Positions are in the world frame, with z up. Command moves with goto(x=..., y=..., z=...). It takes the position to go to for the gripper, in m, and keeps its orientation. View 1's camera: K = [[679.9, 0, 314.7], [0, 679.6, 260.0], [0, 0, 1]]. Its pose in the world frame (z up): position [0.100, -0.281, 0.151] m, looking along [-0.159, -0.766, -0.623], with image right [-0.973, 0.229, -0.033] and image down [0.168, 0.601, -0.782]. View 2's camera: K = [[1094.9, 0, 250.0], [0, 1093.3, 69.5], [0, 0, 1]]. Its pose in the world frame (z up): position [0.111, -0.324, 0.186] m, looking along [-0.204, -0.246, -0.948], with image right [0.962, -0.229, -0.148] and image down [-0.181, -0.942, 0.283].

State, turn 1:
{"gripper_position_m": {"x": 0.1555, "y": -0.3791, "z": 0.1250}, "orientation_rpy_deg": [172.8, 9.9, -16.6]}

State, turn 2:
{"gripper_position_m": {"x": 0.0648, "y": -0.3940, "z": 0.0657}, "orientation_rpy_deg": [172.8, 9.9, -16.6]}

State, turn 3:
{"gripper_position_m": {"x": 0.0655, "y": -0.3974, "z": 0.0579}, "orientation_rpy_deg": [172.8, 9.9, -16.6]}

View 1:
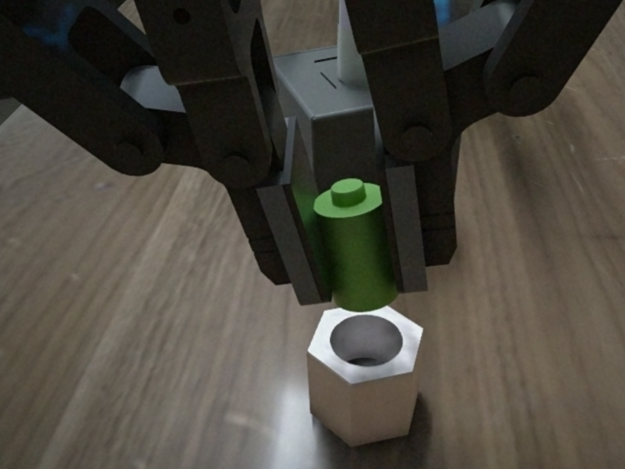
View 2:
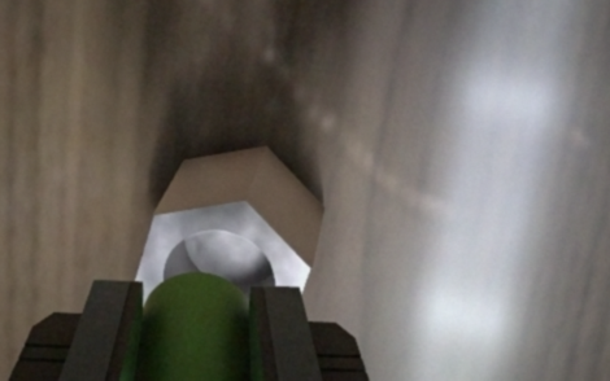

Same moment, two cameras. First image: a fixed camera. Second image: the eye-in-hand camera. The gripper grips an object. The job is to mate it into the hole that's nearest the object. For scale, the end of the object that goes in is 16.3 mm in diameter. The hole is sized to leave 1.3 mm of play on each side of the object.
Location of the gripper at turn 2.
{"x": 0.0648, "y": -0.3940, "z": 0.0657}
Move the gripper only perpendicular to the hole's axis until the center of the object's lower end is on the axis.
goto(x=0.0638, y=-0.4023, z=0.0579)
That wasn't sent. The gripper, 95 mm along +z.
goto(x=0.0655, y=-0.3974, z=0.1529)
